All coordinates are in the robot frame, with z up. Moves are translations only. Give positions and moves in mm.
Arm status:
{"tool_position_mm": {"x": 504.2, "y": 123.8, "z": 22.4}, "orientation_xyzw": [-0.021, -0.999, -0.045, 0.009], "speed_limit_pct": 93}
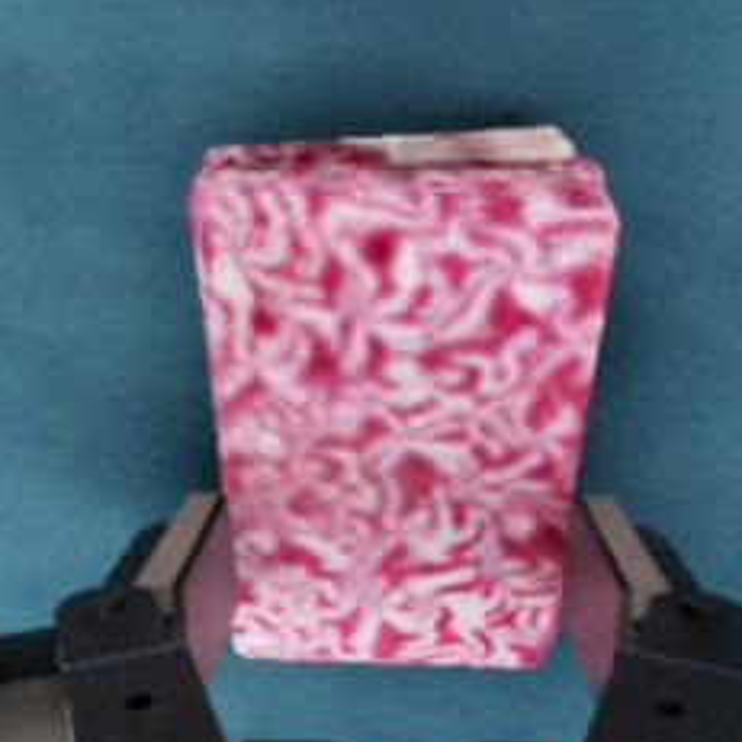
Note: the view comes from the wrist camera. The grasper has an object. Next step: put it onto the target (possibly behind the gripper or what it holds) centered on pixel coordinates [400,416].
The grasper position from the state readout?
{"x": 504.2, "y": 123.8, "z": 22.4}

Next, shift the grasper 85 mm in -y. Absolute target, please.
{"x": 504.2, "y": 38.8, "z": 22.4}
